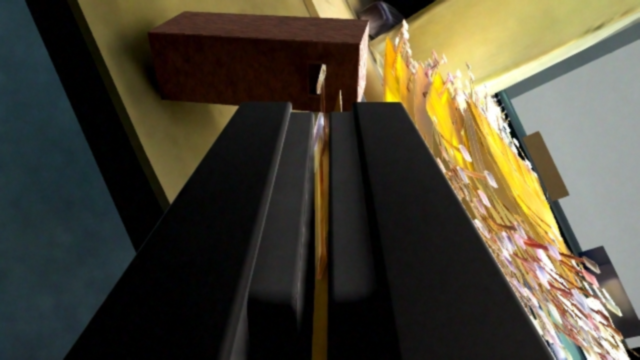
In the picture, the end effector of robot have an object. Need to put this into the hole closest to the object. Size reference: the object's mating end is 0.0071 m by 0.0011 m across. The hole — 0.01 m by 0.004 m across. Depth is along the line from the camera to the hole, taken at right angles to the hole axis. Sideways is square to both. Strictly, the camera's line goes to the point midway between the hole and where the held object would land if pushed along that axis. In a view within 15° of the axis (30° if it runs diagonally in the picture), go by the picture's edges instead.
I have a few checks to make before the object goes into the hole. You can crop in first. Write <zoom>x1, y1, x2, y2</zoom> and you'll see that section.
<zoom>250, 20, 350, 120</zoom>
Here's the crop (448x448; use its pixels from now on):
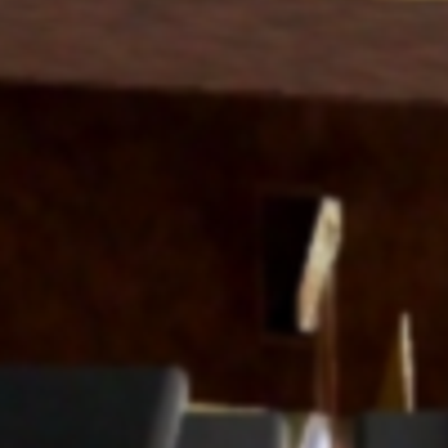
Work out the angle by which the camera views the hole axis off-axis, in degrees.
24
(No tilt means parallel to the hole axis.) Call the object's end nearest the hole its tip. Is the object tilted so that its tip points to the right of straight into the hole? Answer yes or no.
no
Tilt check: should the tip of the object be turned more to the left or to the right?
right
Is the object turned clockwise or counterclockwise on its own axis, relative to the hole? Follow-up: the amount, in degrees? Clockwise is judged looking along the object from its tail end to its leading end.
14 deg clockwise
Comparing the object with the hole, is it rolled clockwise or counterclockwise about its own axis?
Clockwise
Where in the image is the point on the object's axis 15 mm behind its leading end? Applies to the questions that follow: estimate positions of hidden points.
(318, 332)
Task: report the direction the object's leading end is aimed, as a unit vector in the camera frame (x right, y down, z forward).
[0.00, -0.55, 0.84]
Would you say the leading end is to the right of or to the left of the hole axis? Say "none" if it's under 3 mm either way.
none
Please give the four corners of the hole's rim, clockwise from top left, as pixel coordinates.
(261, 194), (318, 198), (318, 336), (263, 332)
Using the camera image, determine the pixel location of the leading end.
(319, 247)
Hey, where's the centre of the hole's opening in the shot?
(290, 266)
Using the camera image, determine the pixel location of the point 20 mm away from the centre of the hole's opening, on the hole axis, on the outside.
(227, 384)
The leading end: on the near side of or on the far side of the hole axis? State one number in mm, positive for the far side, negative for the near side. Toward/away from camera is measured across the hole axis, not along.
-2.7
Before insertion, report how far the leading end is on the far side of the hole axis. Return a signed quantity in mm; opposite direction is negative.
-2.7
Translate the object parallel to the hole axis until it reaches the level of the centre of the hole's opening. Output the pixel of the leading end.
(321, 241)
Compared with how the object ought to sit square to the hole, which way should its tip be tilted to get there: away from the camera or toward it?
Toward it
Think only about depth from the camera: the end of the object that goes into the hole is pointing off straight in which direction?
Away from the camera
